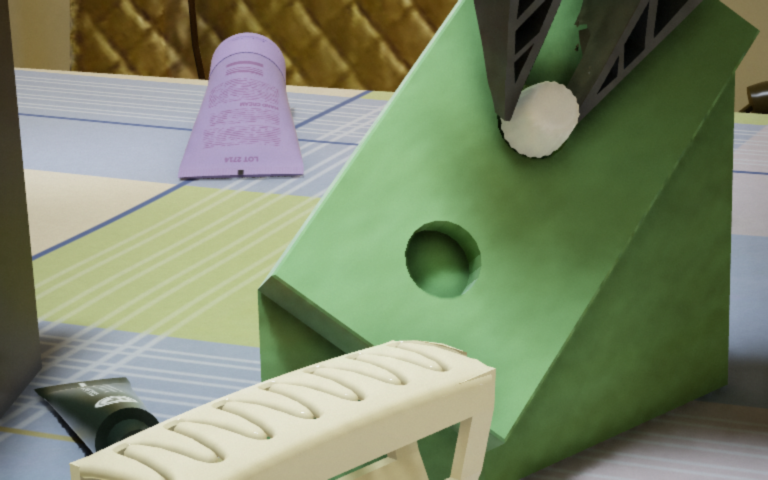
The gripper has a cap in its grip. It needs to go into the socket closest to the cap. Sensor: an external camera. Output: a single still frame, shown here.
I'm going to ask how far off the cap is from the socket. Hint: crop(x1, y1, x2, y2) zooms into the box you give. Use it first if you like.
crop(460, 30, 610, 180)
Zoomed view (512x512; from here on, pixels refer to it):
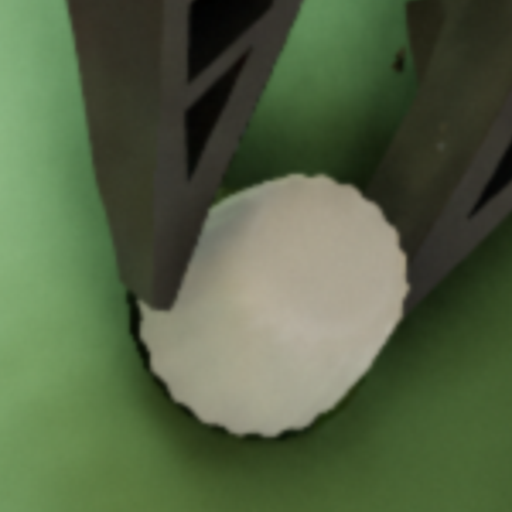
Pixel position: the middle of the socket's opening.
x=252, y=313
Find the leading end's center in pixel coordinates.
x=249, y=323
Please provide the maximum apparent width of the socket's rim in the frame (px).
264 px
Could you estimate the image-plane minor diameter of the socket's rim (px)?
234 px
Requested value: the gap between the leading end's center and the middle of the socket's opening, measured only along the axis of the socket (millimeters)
2 mm
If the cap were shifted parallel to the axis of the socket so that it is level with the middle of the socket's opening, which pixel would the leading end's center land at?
x=238, y=332
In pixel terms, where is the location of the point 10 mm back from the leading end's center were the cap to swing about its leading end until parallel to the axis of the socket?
x=302, y=277
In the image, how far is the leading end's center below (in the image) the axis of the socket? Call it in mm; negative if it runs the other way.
1
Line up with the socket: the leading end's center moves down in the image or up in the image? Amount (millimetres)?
up, 1 mm
